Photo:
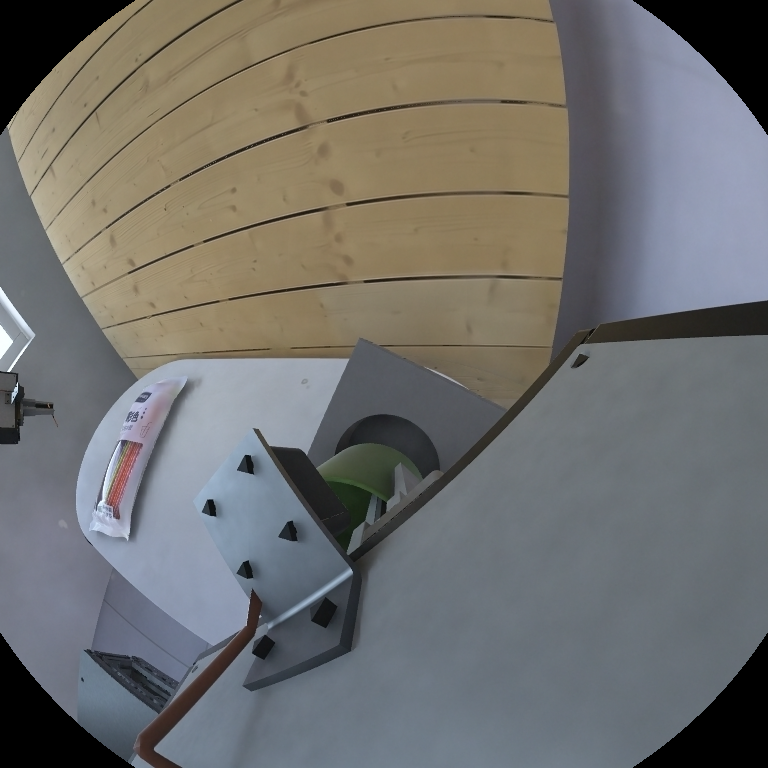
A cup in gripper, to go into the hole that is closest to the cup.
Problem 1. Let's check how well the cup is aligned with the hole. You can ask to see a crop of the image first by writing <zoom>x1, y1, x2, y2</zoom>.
<zoom>250, 370, 510, 630</zoom>
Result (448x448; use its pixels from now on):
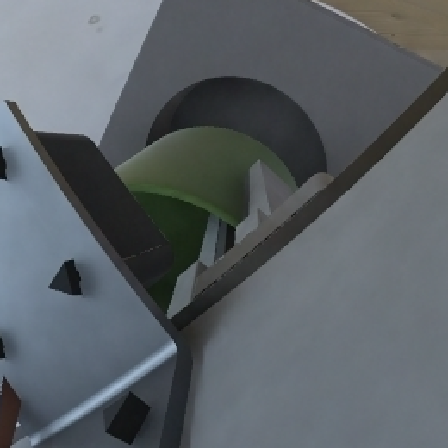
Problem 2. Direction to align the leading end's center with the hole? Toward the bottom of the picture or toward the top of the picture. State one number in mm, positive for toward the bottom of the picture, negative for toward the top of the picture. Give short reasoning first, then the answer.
Leading end at [209, 216], hole at [232, 169]
Gap along the axis ≈ 8.2 mm
Pushed straight in, it lands at [215, 209]
Its miss has a component of 41.1 px toward the bottom of the picture
Scale that way ≈ 2.22 px/mm
Offset = 41.1 / 2.22 = 18.5 mm
Final answer: -18.5
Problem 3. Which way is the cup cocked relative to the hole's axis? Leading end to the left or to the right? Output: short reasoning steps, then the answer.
Leading end at [209, 216]
50 mm back along its center line: [182, 264]
If it were straight, that would be at [167, 268]
The difference has a component of 14.7 px to the right
At about 2.91 px/mm, that's 14.7 / 2.91 = 5.1 mm
Its tail end leans asin(5.1 / 50) = 6° that way, so its leading end points to the left
Final answer: left
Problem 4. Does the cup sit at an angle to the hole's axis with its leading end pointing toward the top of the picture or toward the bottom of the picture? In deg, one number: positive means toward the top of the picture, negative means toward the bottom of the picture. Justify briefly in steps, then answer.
Leading end at [209, 216]
50 mm back along its center line: [182, 264]
If it were straight, that would be at [167, 268]
The difference has a component of 5.6 px toward the top of the picture
At about 2.65 px/mm, that's 5.6 / 2.65 = 2.1 mm
Its tail end leans asin(2.1 / 50) = 2° that way, so its leading end points toward the bottom of the picture
Final answer: -2
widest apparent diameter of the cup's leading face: 184 px
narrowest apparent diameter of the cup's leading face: 168 px
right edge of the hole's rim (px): [327, 174]
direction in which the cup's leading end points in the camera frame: [0.14, 0.02, 0.99]
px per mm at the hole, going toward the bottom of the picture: 2.3
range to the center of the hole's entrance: 22.7 cm
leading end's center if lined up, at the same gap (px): [227, 175]
